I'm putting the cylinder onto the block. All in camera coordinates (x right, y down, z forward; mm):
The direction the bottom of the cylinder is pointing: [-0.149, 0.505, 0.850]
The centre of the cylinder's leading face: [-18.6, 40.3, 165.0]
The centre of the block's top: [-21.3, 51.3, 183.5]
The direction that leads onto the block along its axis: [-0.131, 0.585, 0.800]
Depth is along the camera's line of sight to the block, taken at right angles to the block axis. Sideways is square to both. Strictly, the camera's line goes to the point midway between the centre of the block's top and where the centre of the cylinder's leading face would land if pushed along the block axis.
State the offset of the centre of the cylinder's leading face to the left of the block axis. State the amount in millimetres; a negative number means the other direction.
+0.1

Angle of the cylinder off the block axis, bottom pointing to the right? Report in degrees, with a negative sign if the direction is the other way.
-1

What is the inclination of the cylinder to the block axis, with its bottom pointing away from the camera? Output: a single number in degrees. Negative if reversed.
+5

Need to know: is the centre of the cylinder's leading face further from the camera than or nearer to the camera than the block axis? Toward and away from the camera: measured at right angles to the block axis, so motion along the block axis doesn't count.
Nearer
